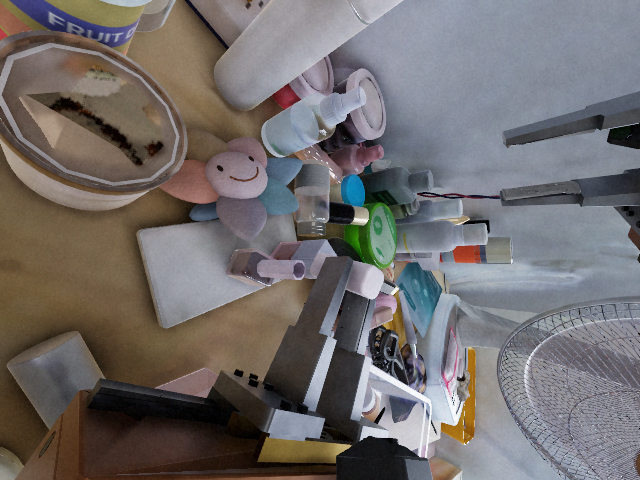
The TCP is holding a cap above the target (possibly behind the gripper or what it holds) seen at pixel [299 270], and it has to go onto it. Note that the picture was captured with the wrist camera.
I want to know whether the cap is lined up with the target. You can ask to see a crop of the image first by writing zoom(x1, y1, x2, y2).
zoom(250, 200, 410, 360)
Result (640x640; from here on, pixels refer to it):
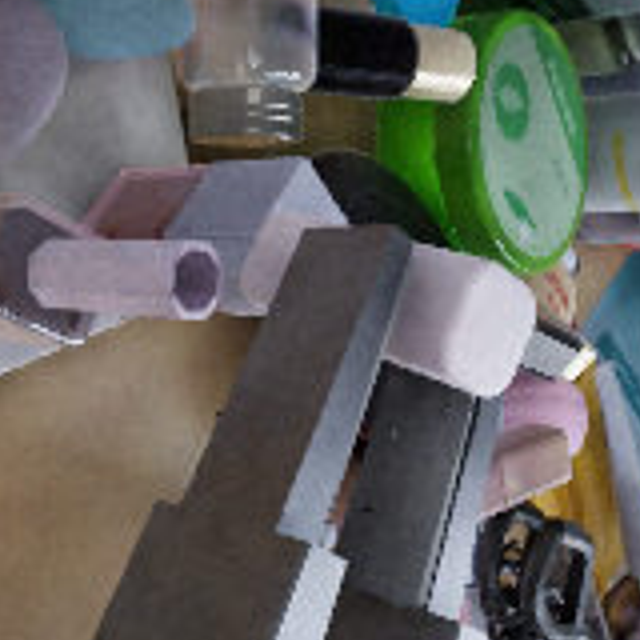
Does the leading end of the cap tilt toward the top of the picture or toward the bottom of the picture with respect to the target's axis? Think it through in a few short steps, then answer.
Leading end at (284, 265)
30 mm back along its center line: (417, 307)
If it were straight, that would be at (443, 270)
The difference has a component of 37.5 px toward the bottom of the picture
At about 7.12 px/mm, that's 37.5 / 7.12 = 5.3 mm
Its back end leans asin(5.3 / 30) = 10° that way, so its leading end points toward the top of the picture
Final answer: Up
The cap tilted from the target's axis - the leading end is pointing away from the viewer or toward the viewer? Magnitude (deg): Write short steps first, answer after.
If it were straight, the cap would be seen about 50° from end-on
It's seen about 40° from end-on
Its back end leans 50 - 40 = 10° toward the viewer, so its leading end points away from the viewer
Final answer: 10 degrees away
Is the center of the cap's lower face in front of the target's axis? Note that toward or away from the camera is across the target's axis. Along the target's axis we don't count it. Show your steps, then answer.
Leading end at (284, 265), target at (196, 280)
Gap along the axis ≈ 16.3 mm
Pushed straight on, it lands at (214, 263)
Its miss has a component of 16.9 px away from the viewer
Scale that way ≈ 4.09 px/mm
Offset = 16.9 / 4.09 = 4.1 mm
Final answer: No
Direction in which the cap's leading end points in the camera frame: [-0.61, -0.11, 0.78]
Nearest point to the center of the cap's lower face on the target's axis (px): (267, 284)
